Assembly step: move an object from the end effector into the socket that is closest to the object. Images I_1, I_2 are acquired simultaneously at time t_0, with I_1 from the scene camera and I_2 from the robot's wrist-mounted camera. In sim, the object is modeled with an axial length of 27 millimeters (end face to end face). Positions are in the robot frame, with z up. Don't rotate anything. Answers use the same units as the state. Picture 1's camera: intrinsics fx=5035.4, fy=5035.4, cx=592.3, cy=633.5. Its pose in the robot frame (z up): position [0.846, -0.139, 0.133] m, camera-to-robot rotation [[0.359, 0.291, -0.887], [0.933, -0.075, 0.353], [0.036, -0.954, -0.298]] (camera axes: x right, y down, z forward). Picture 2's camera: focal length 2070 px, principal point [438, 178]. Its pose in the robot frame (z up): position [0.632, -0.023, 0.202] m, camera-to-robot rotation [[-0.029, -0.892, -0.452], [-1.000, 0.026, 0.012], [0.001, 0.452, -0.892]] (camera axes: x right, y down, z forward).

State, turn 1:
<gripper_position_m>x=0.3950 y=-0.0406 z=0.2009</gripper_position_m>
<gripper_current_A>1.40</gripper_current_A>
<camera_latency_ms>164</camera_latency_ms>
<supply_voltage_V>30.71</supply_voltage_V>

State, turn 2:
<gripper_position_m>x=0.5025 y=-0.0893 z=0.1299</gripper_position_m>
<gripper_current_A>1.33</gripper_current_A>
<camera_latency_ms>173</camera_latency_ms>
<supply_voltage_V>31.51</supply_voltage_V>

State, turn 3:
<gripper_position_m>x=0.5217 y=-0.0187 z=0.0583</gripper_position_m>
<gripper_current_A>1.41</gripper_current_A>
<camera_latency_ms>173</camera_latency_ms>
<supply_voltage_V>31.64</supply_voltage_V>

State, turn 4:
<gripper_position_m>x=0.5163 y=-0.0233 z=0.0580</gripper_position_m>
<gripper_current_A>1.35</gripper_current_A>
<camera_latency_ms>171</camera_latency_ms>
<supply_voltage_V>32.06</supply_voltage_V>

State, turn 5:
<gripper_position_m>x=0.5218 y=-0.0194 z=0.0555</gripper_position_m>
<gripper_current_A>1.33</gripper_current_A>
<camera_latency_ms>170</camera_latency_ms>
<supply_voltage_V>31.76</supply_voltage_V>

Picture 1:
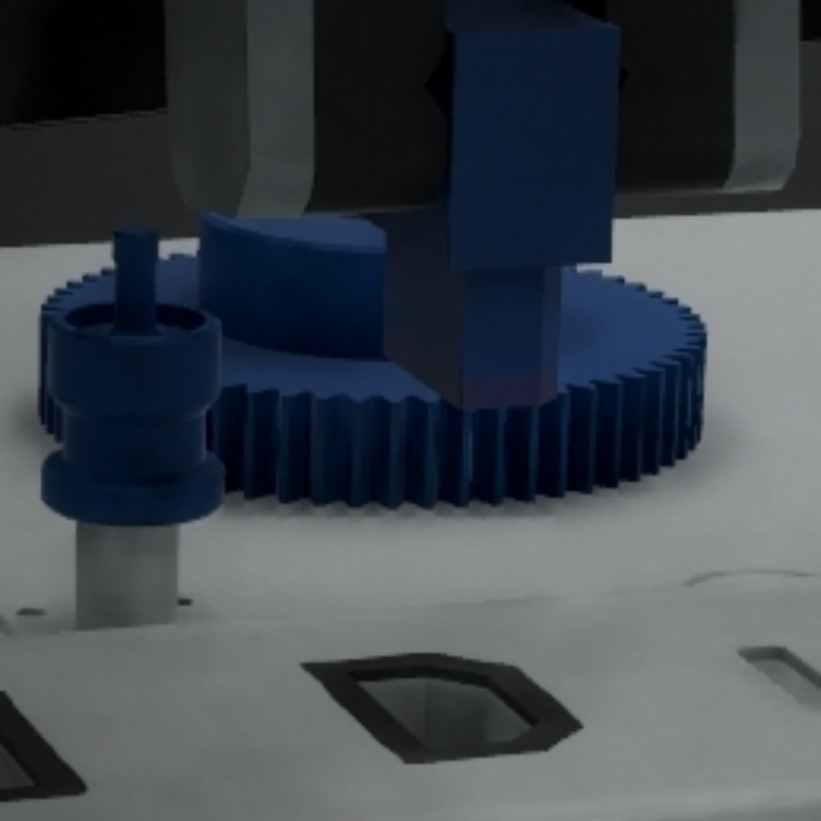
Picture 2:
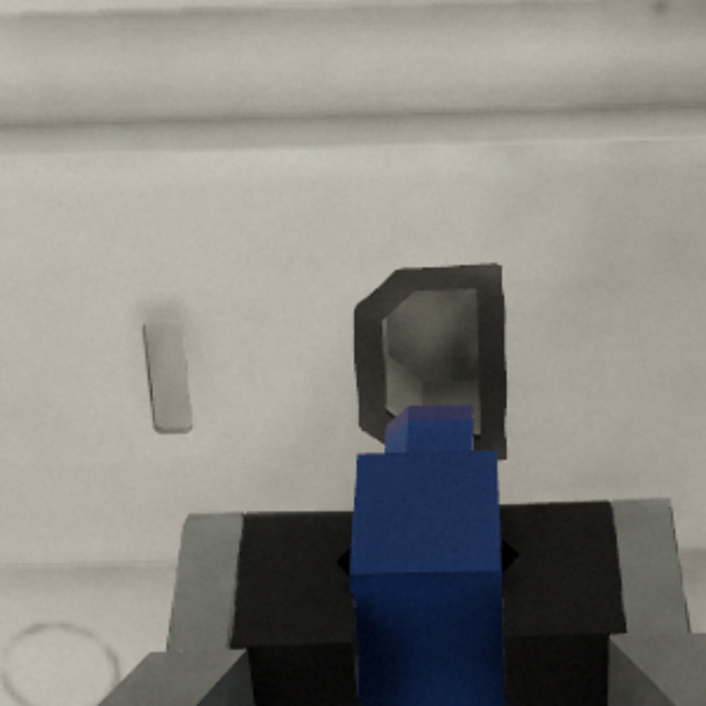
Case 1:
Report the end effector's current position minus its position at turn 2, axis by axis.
x=0.0193 y=0.0699 z=-0.0744

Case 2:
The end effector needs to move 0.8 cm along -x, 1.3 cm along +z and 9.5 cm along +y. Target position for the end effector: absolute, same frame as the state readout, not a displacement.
x=0.5138 y=0.0756 z=0.0685

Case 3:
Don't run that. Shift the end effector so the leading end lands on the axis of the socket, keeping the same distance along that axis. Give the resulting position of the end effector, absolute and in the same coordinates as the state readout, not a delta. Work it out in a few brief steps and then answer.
Now at x=0.5218 y=-0.0194 z=0.0555
Move by x=-0.0035 y=0.0002 z=0.0000
x: 0.5218 - 0.0035 = 0.5183
y: -0.0194 + 0.0002 = -0.0192
z: 0.0555 + 0.0000 = 0.0555
=> x=0.5183 y=-0.0192 z=0.0555
